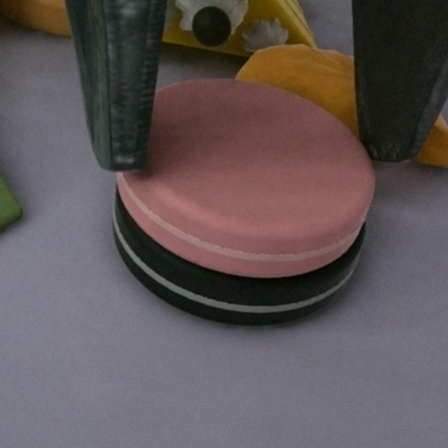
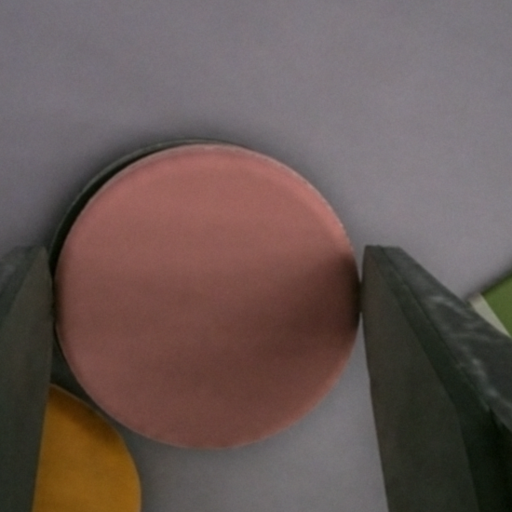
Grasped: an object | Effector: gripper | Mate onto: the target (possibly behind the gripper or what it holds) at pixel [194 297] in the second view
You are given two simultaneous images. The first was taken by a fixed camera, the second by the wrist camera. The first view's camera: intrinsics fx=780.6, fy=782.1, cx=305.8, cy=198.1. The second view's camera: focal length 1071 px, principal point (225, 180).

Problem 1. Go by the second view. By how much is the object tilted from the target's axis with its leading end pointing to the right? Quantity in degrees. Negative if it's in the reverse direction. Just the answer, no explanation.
1.2
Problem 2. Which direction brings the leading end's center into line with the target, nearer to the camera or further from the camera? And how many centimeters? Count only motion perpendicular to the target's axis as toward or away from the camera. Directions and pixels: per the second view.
0.2 cm further
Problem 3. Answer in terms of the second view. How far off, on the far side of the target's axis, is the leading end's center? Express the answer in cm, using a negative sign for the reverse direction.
-0.2
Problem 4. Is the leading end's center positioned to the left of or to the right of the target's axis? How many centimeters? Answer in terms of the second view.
0.2 cm right
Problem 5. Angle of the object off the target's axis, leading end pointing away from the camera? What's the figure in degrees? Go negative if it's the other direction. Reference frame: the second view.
-0.5
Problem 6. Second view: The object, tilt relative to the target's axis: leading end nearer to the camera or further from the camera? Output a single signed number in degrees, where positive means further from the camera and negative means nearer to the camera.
-0.5
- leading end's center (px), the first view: (241, 193)
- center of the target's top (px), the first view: (246, 192)
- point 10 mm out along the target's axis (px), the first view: (257, 149)
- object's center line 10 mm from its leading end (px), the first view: (253, 148)
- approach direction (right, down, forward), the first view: [-0.23, 0.75, 0.61]
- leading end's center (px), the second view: (208, 285)
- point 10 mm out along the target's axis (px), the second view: (194, 316)
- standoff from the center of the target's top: 0.2 cm
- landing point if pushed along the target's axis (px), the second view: (208, 282)
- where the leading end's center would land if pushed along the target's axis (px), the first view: (239, 201)
